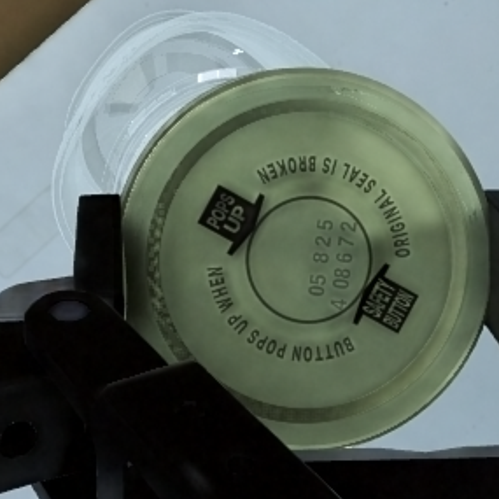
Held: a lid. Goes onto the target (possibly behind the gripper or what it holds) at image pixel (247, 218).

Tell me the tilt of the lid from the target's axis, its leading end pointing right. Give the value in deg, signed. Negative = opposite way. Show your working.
Leading end at (294, 250)
10 mm back along its center line: (306, 260)
If it were straight, that would be at (306, 265)
The difference has a component of 0.4 px right
At about 5.84 px/mm, that's 0.4 / 5.84 = 0.1 mm
Its back end leans asin(0.1 / 10) = 1° that way, so its leading end points left
Answer: -1
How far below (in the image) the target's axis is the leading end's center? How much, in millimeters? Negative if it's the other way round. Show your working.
Leading end at (294, 250), target at (247, 218)
Gap along the axis ≈ 34.8 mm
Pushed straight on, it lands at (260, 209)
Its miss has a component of 8.2 px up in the image
Scale that way ≈ 4.51 px/mm
Offset = 8.2 / 4.51 = 1.8 mm
Answer: -1.8
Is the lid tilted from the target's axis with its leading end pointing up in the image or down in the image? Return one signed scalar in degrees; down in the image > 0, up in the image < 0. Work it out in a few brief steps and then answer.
Leading end at (294, 250)
10 mm back along its center line: (306, 260)
If it were straight, that would be at (306, 265)
The difference has a component of 5.4 px up in the image
At about 5.77 px/mm, that's 5.4 / 5.77 = 0.9 mm
Its back end leans asin(0.9 / 10) = 5° that way, so its leading end points down in the image
Answer: 5
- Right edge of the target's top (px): (380, 216)
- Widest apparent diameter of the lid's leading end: 366 px
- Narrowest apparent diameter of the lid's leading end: 358 px
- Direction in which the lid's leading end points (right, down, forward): [-0.05, 0.00, 1.00]
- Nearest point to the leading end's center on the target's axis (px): (277, 260)
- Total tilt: 5°
